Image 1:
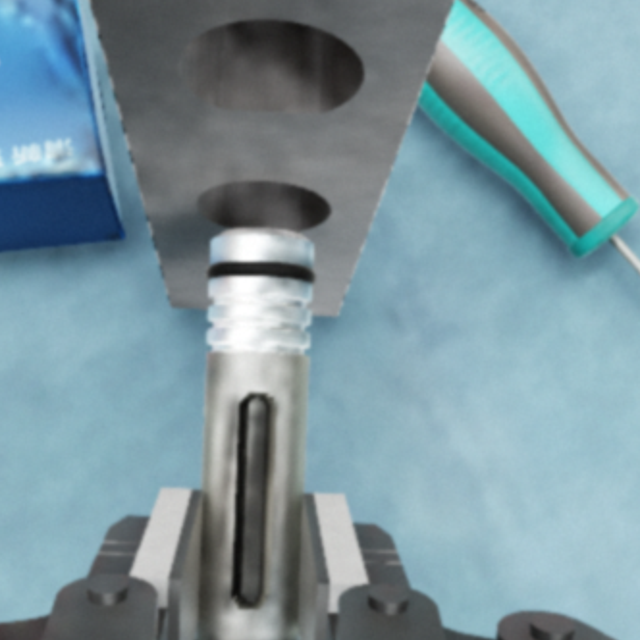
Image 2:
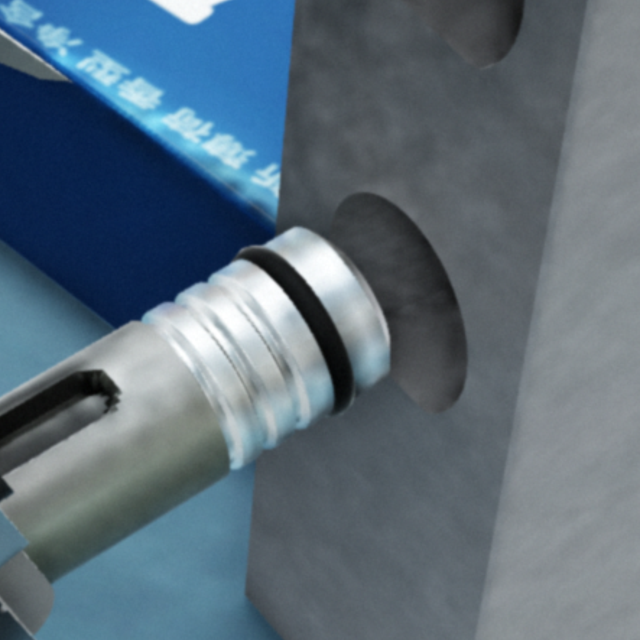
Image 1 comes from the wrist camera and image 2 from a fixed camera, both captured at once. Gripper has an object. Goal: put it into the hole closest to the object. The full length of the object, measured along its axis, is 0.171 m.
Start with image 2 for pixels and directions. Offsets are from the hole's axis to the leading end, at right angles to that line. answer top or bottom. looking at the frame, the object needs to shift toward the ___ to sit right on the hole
bottom
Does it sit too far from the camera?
No.
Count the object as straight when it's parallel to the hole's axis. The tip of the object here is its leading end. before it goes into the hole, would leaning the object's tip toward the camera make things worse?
yes
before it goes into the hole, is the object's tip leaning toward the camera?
yes
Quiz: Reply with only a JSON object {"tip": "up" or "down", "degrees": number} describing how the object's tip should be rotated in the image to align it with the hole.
{"tip": "down", "degrees": 7}
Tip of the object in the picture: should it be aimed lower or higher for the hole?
lower
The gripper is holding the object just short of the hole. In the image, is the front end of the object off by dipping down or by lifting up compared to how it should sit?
up
